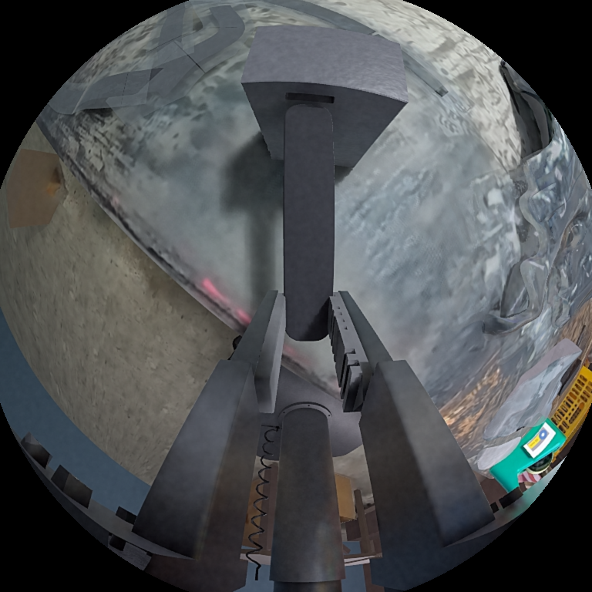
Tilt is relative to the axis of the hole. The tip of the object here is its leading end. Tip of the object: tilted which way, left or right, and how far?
5° to the left
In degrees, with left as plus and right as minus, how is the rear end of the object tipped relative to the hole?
-5°
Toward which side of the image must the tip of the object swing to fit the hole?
Right
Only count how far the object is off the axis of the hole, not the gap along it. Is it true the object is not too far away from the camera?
No
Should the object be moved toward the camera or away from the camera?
toward the camera
